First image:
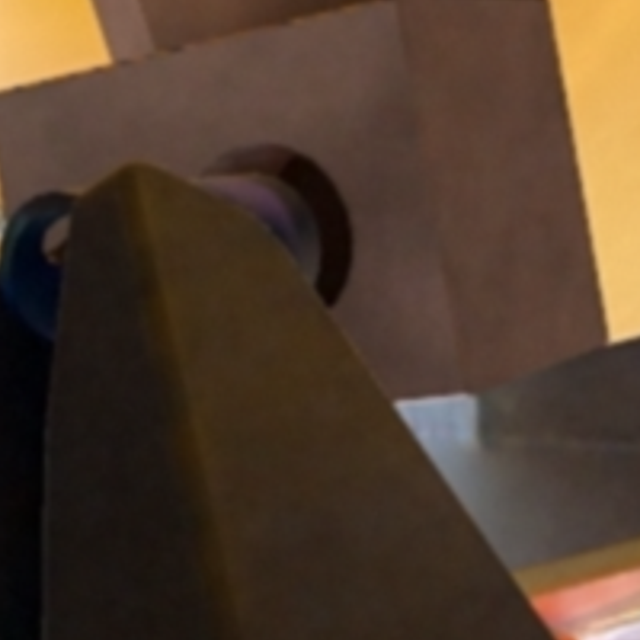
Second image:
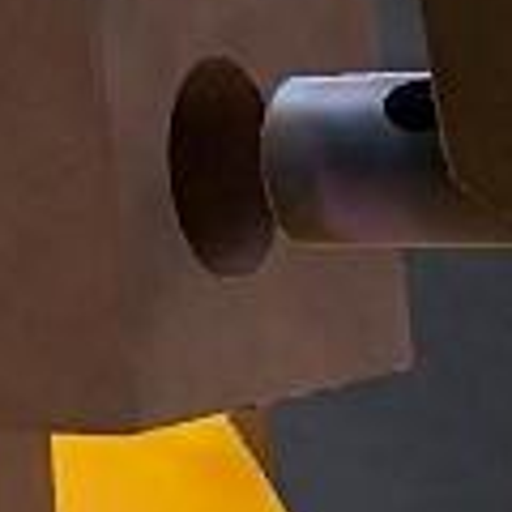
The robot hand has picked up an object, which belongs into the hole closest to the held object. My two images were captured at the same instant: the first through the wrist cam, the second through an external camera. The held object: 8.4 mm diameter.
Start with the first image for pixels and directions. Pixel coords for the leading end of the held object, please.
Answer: (262, 247)

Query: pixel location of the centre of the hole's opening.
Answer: (264, 240)

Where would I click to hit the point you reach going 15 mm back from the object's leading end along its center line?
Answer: (96, 270)

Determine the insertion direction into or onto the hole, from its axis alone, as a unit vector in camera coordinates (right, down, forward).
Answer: [0.56, -0.08, 0.82]

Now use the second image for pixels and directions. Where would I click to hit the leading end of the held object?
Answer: (293, 161)

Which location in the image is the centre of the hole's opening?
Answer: (226, 168)

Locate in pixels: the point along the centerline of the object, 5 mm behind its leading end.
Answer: (396, 160)

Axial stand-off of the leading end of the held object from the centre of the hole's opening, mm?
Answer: 4.9 mm

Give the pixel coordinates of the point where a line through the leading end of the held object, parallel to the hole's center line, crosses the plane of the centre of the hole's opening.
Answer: (201, 164)

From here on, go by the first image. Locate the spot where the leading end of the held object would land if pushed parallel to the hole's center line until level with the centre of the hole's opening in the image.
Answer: (302, 239)

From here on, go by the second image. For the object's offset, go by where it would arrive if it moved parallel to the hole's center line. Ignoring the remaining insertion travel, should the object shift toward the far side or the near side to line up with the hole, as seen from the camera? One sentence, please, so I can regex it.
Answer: It should shift toward the far side.

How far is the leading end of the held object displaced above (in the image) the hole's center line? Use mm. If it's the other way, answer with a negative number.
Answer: 0.2
